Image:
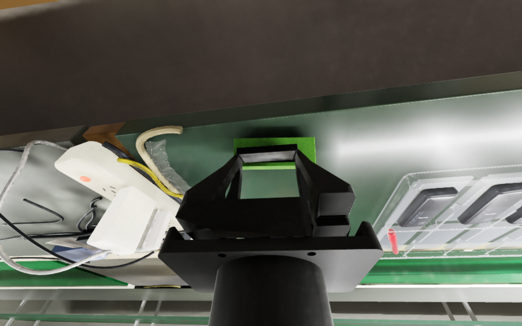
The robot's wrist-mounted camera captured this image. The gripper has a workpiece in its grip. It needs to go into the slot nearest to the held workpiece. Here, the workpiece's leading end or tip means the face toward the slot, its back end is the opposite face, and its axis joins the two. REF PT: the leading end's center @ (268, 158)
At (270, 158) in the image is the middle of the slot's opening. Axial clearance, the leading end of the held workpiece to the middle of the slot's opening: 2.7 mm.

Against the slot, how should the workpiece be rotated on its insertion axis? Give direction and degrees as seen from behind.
Clockwise 2°

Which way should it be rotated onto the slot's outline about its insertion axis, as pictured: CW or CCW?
CW

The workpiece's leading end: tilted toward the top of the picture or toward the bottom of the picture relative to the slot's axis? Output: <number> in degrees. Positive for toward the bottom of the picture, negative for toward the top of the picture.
+4

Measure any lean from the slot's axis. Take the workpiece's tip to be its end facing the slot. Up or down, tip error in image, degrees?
Down 4°

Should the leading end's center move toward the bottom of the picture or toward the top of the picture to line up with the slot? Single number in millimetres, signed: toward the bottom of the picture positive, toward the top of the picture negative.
-0.9

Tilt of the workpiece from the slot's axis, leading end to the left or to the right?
Right

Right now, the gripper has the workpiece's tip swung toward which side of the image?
Right

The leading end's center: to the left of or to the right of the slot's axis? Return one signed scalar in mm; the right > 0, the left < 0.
-2.0

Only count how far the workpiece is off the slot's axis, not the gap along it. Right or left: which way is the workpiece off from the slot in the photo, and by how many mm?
Left, 2.0 mm
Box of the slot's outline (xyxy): [243, 153, 297, 162]
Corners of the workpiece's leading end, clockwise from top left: (242, 157), (293, 154), (294, 159), (243, 163)
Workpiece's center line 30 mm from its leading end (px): (266, 149)
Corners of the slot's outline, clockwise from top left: (243, 154), (297, 153), (297, 162), (243, 162)
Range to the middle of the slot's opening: 19.3 cm
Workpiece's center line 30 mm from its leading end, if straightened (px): (268, 152)
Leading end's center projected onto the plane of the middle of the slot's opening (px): (268, 159)
